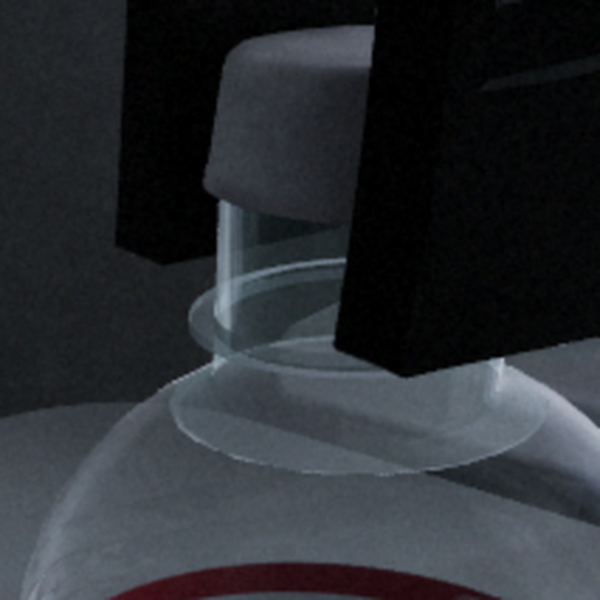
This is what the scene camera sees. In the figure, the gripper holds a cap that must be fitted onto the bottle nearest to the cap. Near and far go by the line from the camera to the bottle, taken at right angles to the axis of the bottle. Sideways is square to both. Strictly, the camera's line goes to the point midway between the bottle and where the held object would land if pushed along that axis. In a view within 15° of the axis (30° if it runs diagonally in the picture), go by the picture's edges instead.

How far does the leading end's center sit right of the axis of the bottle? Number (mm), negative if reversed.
0.4
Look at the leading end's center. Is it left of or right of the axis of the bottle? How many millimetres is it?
Right, 0.4 mm
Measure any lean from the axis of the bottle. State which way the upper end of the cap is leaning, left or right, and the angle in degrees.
Right, 6 degrees
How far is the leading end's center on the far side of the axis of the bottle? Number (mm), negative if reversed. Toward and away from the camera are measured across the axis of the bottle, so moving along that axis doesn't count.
0.0
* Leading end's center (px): (374, 186)
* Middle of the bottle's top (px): (357, 304)
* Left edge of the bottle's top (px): (189, 306)
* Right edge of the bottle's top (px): (545, 301)
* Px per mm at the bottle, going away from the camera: 3.8
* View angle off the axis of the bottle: 70 deg
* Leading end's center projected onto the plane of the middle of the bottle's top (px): (362, 304)
